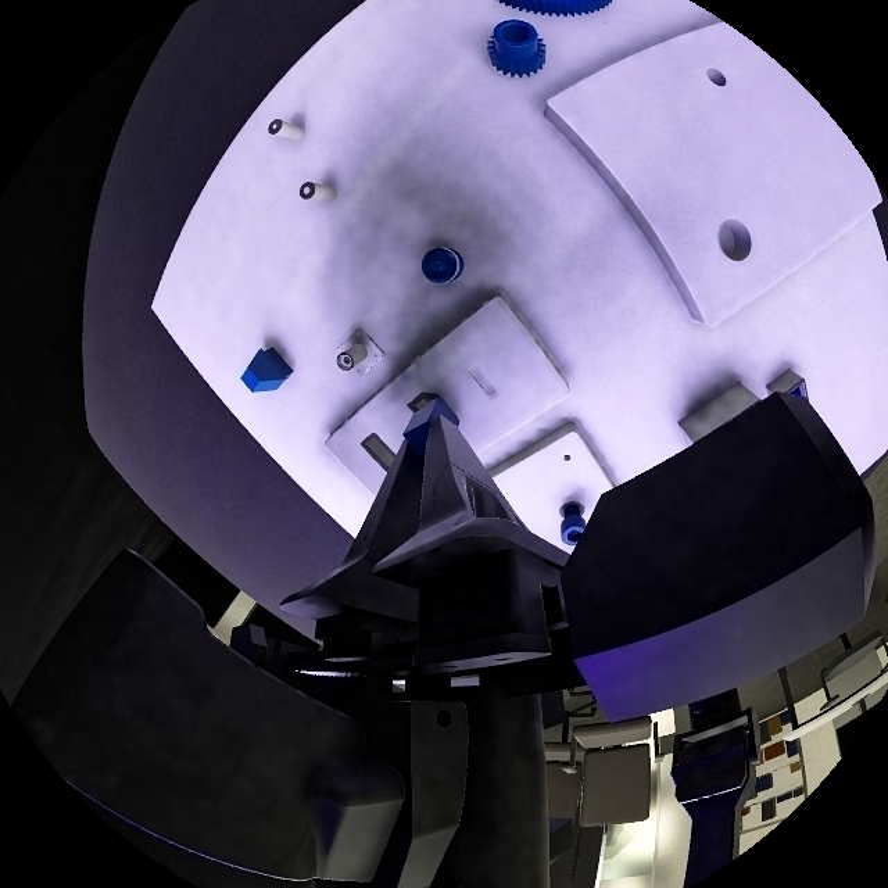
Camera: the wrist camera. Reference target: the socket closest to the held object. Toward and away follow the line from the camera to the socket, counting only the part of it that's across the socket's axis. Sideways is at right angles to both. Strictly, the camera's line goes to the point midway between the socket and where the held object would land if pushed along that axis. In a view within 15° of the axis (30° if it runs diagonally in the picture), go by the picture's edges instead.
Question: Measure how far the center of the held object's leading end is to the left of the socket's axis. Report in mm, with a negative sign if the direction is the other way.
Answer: -3.5
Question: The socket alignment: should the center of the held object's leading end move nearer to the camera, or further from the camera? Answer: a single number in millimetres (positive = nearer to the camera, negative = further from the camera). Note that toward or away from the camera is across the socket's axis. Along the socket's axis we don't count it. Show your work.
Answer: Leading end at (444, 414), socket at (435, 415)
Gap along the axis ≈ 2.9 mm
Pushed straight in, it lands at (446, 411)
Its miss has a component of 8.5 px nearer to the camera
Scale that way ≈ 1.97 px/mm
Offset = 8.5 / 1.97 = 4.3 mm
So: -4.3
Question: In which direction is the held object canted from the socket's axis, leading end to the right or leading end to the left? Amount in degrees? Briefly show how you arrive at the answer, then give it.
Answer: Leading end at (444, 414)
10 mm back along its center line: (440, 425)
If it were straight, that would be at (439, 424)
The difference has a component of 1.3 px to the right
At about 2.43 px/mm, that's 1.3 / 2.43 = 0.5 mm
Its rear end leans asin(0.5 / 10) = 3° that way, so its leading end points to the left
So: 3° left
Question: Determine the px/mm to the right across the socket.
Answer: 2.2
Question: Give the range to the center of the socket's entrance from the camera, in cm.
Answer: 15.7 cm
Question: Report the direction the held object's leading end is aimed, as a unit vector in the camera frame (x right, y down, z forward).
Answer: [0.19, -0.56, 0.81]
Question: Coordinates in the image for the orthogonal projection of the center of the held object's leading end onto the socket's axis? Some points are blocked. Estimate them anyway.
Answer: (433, 417)
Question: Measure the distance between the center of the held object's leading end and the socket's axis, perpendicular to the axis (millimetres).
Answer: 5.5
